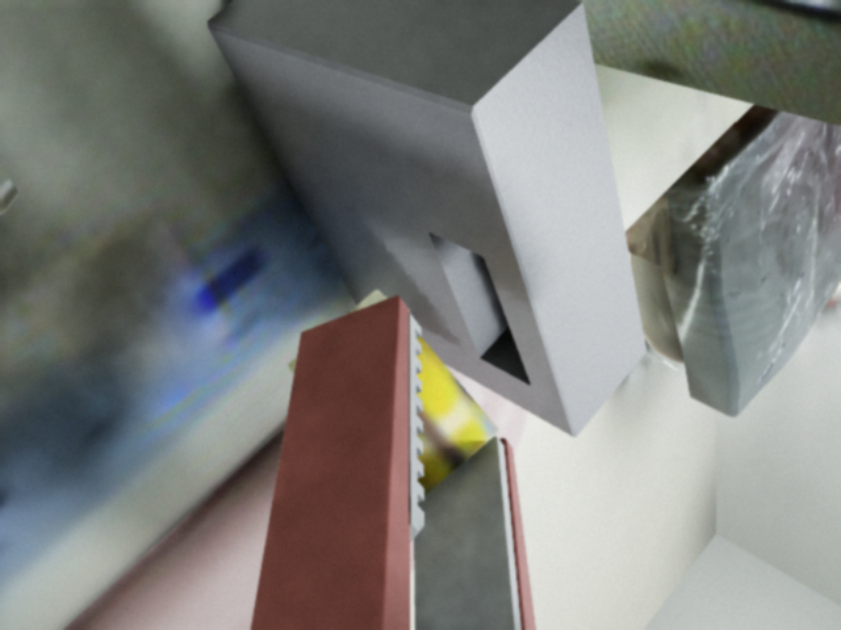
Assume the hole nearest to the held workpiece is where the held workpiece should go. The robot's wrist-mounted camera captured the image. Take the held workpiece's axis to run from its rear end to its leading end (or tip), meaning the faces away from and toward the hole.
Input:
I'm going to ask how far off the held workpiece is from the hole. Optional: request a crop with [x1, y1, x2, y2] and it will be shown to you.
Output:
[310, 170, 590, 450]
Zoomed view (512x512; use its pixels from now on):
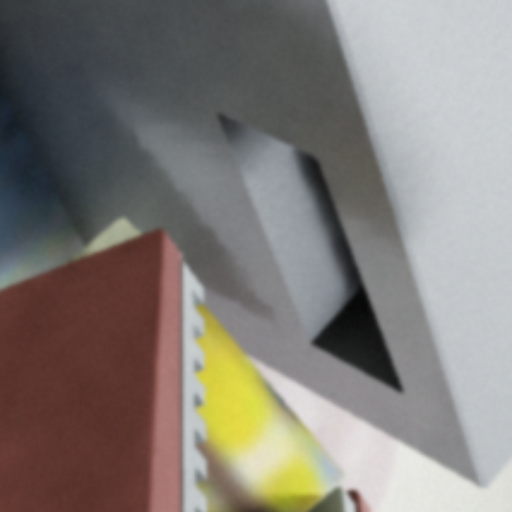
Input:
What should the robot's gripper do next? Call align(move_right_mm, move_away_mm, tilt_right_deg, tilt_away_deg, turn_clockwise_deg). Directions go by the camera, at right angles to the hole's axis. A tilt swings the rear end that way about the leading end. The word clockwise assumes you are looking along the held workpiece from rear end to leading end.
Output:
align(-0.2, -0.3, 6, -16, 24)
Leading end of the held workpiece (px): x=237, y=348
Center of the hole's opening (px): x=315, y=261
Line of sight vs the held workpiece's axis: 88°
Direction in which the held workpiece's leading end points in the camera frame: [0.75, -0.66, 0.06]
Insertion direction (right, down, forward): [0.65, -0.68, 0.33]
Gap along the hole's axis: 12.8 mm
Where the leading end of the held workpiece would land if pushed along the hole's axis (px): x=316, y=263
